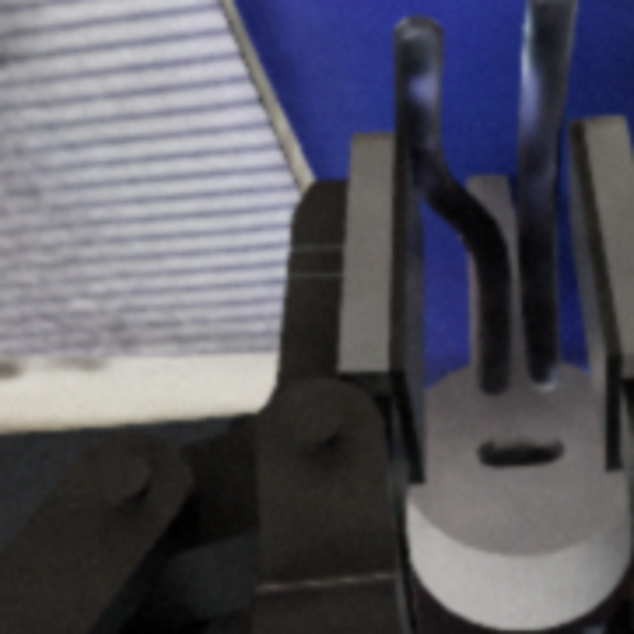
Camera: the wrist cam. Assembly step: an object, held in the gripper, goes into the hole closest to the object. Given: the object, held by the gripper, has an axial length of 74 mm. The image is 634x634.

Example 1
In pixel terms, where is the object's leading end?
[519, 387]
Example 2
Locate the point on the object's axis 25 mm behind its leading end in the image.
[518, 279]
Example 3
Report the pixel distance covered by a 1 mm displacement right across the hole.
6.7
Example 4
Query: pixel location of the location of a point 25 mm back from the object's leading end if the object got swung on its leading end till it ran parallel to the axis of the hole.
[519, 280]
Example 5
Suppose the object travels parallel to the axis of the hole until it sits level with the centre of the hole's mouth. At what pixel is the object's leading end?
[519, 434]
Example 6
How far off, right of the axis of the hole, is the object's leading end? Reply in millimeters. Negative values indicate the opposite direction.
-0.1
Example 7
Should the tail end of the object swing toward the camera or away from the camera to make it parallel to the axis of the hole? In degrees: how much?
0°
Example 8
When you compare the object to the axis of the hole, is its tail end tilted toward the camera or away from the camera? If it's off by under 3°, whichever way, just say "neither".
neither
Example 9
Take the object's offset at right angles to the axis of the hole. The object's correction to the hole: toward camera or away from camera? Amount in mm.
Toward camera, 3.1 mm.
